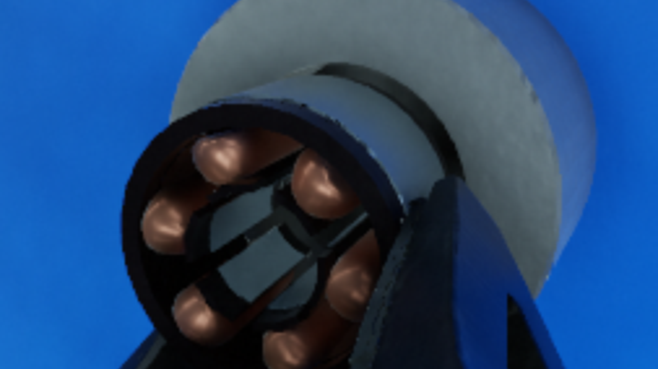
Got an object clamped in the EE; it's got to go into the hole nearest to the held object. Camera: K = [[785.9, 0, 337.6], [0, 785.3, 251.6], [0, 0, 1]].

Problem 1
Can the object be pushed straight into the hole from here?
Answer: Not yet. Tilt the object's rear end 4 deg to the left, pivoting on its leading end. Then push it straight in.
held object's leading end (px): [330, 202]
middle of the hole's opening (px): [341, 194]
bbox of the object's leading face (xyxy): [219, 74, 454, 317]
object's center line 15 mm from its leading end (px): [286, 235]
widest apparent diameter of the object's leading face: 251 px
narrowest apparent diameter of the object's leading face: 225 px
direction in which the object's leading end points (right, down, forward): [0.35, -0.32, 0.88]
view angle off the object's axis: 27 deg
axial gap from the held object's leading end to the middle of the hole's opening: 3.2 mm
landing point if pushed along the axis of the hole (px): [339, 196]
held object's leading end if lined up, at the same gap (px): [332, 200]
